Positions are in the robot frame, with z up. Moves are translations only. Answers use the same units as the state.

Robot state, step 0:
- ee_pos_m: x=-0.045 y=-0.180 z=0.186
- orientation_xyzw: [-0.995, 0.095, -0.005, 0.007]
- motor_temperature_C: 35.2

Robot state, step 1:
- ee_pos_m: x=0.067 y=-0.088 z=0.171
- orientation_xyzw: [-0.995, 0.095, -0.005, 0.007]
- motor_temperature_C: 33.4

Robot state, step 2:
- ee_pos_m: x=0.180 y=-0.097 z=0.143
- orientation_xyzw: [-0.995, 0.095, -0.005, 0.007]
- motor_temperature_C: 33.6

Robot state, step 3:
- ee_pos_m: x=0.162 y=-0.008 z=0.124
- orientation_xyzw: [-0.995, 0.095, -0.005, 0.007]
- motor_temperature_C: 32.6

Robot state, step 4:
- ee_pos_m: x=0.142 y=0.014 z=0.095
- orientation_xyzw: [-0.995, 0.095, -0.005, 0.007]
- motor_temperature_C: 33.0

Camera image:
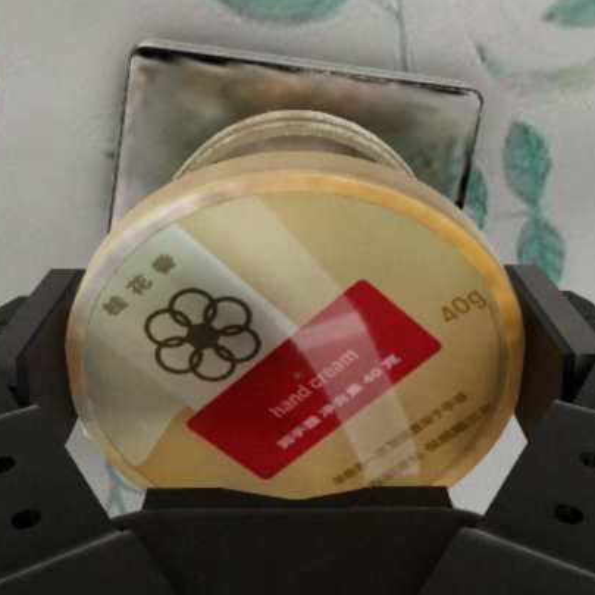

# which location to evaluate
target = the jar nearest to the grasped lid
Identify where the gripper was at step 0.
x=-0.045 y=-0.180 z=0.186
